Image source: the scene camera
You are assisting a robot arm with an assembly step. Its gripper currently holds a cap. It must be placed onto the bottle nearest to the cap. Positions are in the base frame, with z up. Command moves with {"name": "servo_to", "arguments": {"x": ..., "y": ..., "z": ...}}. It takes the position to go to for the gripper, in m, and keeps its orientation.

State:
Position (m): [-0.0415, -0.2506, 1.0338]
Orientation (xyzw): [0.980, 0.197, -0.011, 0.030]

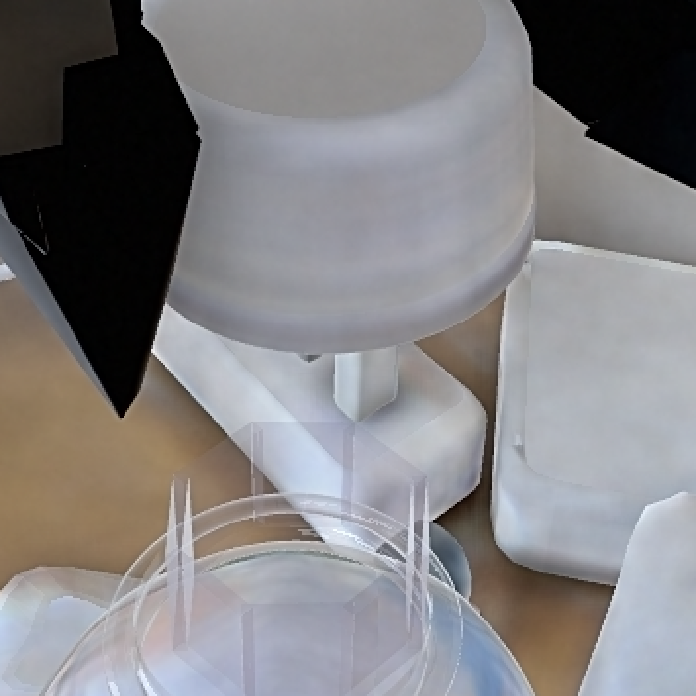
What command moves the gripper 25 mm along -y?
{"name": "servo_to", "arguments": {"x": -0.0415, "y": -0.2756, "z": 1.0338}}
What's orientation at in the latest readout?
[0.980, 0.197, -0.011, 0.030]
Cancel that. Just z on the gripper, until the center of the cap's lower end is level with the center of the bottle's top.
{"name": "servo_to", "arguments": {"x": -0.0415, "y": -0.2506, "z": 0.9985}}
